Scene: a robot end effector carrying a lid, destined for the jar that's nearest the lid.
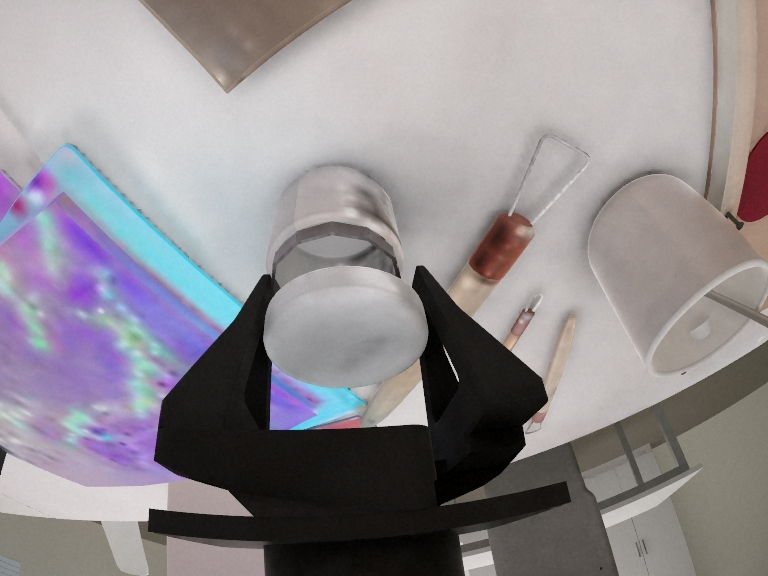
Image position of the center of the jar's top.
[335, 286]

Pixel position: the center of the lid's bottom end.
[345, 325]

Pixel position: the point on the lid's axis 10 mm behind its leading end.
[346, 346]

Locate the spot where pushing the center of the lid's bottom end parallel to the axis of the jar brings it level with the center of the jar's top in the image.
[343, 289]

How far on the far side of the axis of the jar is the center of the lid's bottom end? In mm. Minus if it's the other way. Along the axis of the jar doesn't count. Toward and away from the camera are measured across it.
2.3

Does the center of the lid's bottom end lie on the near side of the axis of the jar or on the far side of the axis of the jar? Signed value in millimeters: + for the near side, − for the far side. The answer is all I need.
-2.3

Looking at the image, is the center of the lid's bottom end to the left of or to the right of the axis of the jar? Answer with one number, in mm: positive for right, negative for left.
3.1

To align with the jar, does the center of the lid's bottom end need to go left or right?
Left

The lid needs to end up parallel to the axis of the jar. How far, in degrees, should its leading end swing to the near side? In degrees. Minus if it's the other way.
-1

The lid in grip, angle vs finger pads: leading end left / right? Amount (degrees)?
0°
